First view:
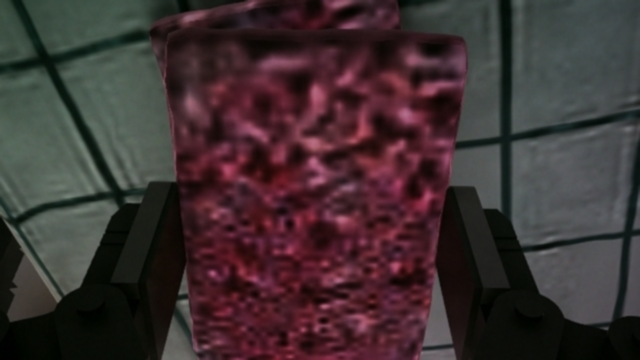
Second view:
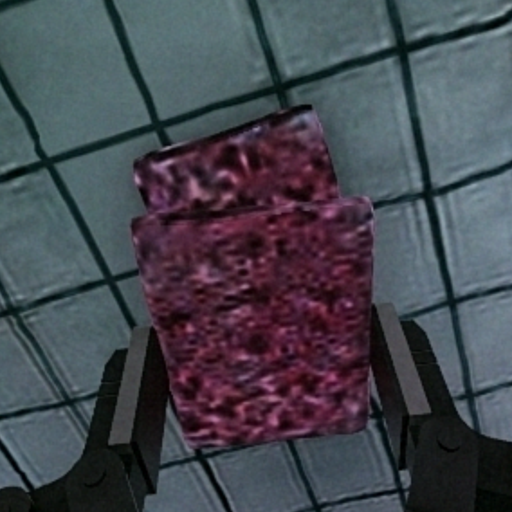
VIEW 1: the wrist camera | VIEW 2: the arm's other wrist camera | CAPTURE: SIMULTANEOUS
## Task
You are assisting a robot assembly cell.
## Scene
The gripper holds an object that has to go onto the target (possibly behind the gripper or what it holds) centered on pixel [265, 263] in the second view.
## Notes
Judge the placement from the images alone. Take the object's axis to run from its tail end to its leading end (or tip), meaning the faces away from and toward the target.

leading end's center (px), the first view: (311,215)
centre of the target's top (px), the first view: (306,162)
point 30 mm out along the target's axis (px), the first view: (306,241)
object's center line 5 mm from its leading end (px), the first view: (311,228)
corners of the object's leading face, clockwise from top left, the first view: (161,21), (468,29), (419,355), (196,351)
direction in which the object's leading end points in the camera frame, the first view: [0.00, -0.55, 0.84]
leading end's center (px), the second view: (266,333)
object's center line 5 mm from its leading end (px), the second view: (266,346)
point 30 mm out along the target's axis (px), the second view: (268,320)
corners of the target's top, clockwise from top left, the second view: (123,164), (315,105), (384,345), (226,386)
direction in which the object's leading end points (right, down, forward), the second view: [-0.05, -0.52, 0.85]
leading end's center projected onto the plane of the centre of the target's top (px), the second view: (264,278)
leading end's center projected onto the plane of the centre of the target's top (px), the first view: (311,144)
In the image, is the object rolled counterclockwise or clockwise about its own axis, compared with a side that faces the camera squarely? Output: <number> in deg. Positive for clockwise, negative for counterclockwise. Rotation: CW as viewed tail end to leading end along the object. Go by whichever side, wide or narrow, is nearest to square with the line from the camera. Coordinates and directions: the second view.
-2
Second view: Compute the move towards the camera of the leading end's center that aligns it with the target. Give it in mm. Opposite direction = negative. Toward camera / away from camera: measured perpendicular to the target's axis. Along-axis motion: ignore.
6.3
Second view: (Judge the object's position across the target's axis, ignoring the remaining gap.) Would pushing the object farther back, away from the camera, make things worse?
Yes
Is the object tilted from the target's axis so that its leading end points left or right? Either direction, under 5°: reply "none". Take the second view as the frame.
none
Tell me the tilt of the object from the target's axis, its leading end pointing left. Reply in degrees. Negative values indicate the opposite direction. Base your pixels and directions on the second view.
1
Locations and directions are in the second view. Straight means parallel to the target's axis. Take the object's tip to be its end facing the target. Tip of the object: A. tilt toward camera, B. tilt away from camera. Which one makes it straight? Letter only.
B
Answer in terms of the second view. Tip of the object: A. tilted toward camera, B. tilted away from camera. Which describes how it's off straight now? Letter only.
A
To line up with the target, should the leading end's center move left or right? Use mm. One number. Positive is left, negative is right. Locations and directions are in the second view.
-0.7
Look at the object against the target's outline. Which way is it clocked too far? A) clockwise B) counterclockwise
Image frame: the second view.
A
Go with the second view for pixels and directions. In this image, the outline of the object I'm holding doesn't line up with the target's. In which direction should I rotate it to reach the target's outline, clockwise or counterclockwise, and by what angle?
Counterclockwise, 12°.
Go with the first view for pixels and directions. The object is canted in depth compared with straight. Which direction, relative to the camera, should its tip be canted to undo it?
Toward the camera
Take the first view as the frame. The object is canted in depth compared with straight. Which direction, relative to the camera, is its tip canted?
Away from the camera
